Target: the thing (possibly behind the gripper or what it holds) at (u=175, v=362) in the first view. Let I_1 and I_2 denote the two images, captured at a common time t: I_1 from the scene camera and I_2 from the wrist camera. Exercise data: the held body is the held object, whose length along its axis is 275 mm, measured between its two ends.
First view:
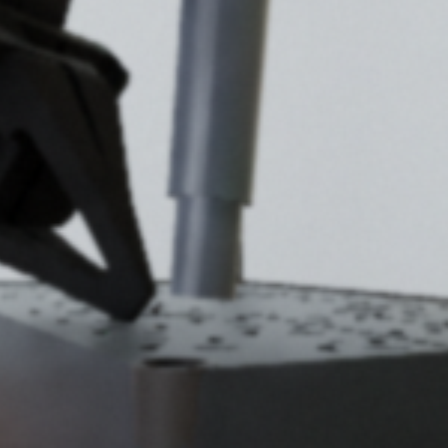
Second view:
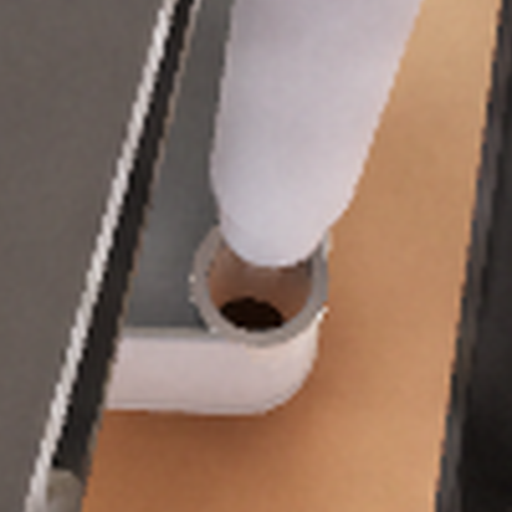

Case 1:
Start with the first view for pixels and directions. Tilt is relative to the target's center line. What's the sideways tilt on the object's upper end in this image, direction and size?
Right, 5°
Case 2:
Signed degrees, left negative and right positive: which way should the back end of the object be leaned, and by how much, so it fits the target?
-5°
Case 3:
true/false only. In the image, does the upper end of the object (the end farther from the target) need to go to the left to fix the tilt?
true
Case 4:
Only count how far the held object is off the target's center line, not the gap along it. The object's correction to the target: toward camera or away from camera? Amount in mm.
Toward camera, 1.5 mm.
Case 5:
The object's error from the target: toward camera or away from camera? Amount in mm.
Away from camera, 1.5 mm.
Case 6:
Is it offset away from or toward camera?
Away
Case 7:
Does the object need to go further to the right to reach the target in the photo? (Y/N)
N
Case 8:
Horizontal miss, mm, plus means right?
5.3 mm
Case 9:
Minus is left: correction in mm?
-5.3 mm
